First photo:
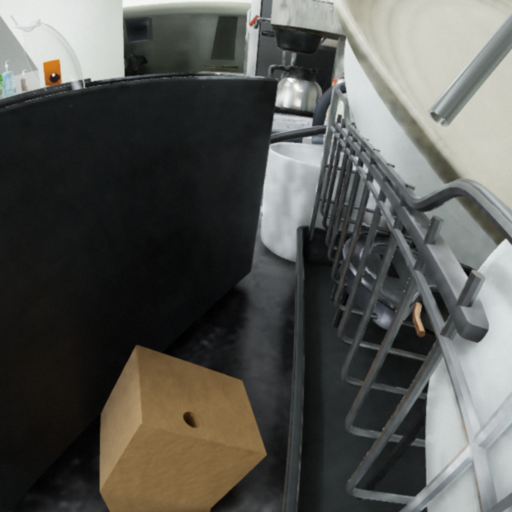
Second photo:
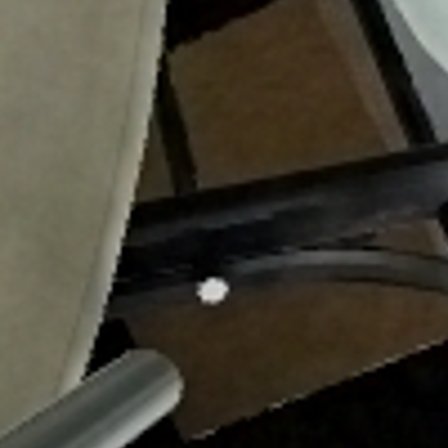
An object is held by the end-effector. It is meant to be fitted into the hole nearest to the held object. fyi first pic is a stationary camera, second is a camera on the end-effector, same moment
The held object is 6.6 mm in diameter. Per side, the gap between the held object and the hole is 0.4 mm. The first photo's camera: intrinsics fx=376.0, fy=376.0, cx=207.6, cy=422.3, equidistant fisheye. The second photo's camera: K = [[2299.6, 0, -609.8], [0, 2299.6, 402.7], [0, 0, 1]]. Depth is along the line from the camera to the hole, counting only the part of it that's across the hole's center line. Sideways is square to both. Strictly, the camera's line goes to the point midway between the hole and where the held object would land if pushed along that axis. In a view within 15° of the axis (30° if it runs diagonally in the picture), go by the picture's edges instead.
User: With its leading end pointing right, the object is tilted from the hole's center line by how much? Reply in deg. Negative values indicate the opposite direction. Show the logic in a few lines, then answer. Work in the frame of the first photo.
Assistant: Leading end at (437, 118)
10 mm back along its center line: (456, 96)
If it were straight, that would be at (456, 95)
The difference has a component of 0.4 px right
At about 3.88 px/mm, that's 0.4 / 3.88 = 0.1 mm
Its rear end leans asin(0.1 / 10) = 1° that way, so its leading end points left
=> -1

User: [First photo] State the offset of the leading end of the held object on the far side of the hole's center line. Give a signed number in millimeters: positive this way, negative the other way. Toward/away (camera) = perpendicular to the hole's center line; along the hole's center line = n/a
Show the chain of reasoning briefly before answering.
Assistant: Leading end at (437, 118), hole at (192, 419)
Gap along the axis ≈ 123.2 mm
Pushed straight in, it lands at (198, 420)
Its miss has a component of 3.2 px away from the camera
Scale that way ≈ 1.71 px/mm
Offset = 3.2 / 1.71 = 1.9 mm
=> 1.9
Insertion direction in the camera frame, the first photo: [-0.50, 0.63, 0.59]
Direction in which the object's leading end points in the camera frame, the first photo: [-0.53, 0.64, 0.56]
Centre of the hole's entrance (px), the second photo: (354, 219)
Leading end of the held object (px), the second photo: (144, 384)
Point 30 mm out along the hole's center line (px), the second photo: (320, 253)
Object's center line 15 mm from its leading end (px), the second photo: (99, 416)
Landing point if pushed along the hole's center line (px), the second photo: (342, 203)
